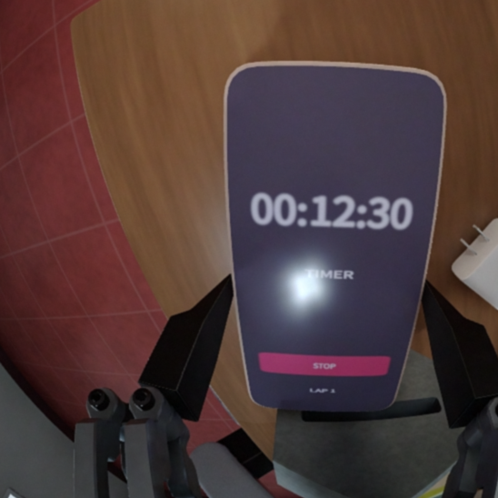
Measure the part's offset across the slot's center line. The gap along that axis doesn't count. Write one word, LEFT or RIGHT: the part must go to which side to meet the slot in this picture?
RIGHT
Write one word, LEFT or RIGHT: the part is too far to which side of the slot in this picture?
LEFT
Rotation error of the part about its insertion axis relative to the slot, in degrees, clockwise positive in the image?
+3
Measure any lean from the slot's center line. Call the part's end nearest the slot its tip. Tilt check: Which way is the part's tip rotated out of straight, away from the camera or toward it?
The tip is rotated 3° toward the camera.
